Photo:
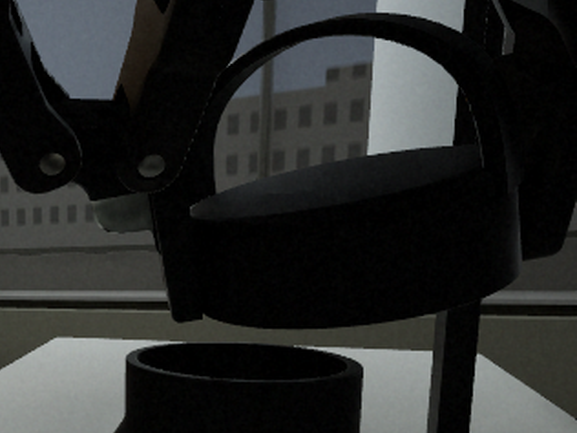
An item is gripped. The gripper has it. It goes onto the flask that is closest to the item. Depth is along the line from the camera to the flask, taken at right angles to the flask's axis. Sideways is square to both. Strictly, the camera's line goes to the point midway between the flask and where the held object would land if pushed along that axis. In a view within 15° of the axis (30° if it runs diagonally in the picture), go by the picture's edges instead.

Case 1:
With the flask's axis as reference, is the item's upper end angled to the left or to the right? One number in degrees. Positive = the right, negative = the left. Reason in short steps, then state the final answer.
Bottom at [339, 284]
50 mm back along its center line: [311, 61]
If it were straight, that would be at [352, 55]
The difference has a component of 43.1 px to the left
At about 5.72 px/mm, that's 43.1 / 5.72 = 7.5 mm
Its upper end leans asin(7.5 / 50) = 9° that way, so its bottom points to the right
So: -9

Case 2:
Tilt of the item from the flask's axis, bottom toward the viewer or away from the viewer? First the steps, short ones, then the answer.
If it were straight, the item would be seen about 85° from end-on
It's seen about 73° from end-on
Its upper end leans 85 - 73 = 12° toward the viewer, so its bottom points away from the viewer
So: Away

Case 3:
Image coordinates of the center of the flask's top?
[235, 358]

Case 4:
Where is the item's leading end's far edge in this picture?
[329, 252]

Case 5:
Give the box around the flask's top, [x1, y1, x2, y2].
[124, 341, 362, 383]

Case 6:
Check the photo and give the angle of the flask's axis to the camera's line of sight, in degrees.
79 deg

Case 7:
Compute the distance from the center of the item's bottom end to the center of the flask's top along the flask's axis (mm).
19.0 mm

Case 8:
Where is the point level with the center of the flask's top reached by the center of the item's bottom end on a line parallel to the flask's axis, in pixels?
[334, 364]

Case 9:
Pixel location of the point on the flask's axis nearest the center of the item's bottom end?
[237, 284]
